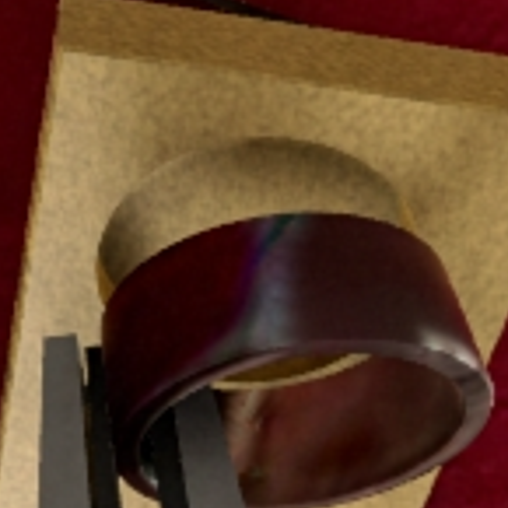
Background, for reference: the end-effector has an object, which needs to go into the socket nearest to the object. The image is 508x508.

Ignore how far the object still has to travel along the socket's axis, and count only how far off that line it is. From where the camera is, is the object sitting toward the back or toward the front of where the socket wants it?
front

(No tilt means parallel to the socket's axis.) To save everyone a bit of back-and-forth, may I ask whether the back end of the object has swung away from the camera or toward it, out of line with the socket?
Away

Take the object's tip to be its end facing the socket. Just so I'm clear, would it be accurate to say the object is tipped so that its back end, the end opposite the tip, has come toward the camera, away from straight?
No

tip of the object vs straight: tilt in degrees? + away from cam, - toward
-17°
